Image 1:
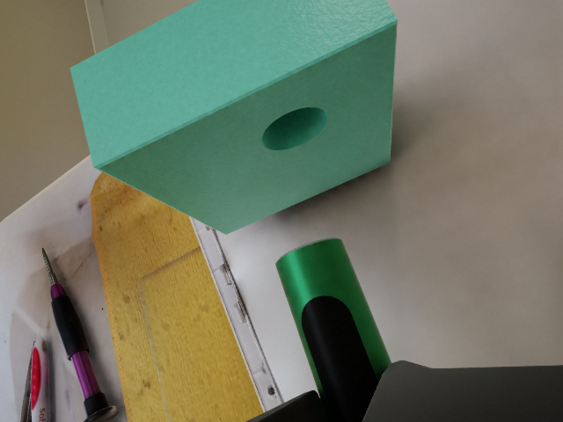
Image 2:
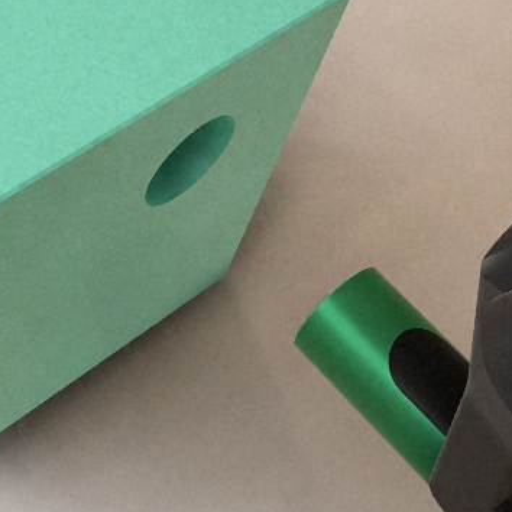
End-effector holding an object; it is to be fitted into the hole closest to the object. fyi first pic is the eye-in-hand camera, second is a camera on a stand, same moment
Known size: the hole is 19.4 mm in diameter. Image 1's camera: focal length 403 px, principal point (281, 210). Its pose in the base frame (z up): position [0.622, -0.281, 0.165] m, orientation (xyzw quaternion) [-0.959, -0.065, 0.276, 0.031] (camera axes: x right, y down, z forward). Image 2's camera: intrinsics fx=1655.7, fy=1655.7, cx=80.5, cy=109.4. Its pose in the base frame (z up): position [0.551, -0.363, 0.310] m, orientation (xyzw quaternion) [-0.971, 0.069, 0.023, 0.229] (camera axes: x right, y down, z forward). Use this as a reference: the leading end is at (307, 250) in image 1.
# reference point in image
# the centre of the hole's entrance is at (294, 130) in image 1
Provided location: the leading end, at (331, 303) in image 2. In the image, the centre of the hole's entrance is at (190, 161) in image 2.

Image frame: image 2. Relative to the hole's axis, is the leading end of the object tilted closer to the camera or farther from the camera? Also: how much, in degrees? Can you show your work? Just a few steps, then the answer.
Leading end at (331, 303)
20 mm back along its center line: (432, 406)
If it were straight, that would be at (434, 405)
The difference has a component of 0.4 px closer to the camera
At about 0.9 px/mm, that's 0.4 / 0.9 = 0.4 mm
Its back end leans asin(0.4 / 20) = 1° that way, so its leading end points farther from the camera
Final answer: 1 degree farther

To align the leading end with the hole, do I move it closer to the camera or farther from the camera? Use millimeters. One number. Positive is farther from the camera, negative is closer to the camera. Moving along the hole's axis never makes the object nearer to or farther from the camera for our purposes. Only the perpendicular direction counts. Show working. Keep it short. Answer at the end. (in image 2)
Image 2: leading end at (331, 303), hole at (190, 161)
Image 1: leading end at (307, 250), hole at (294, 130)
Let g be the gap along the axis, d the offset away from image 2's camera, and s the offset downward in image 2
s ≈ 0.4 mm
In image 2 it looks 28.5 mm out along the axis: 0.95 g + 0.32 d = 28.5
In image 1 it looks -8.1 mm across the axis (right is positive): 0.6 d - 0.8 s = -8.1
Solving: g = 34.4 mm, d = -13.0 mm
Final answer: +13.0
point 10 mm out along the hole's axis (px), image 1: (308, 160)
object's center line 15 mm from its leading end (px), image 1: (331, 315)
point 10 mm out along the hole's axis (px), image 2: (234, 204)
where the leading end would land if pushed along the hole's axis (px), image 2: (169, 143)
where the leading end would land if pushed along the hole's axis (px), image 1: (257, 125)

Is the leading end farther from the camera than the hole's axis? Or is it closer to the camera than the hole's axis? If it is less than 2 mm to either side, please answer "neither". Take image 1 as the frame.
closer

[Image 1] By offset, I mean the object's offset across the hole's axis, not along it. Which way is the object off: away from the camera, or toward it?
toward
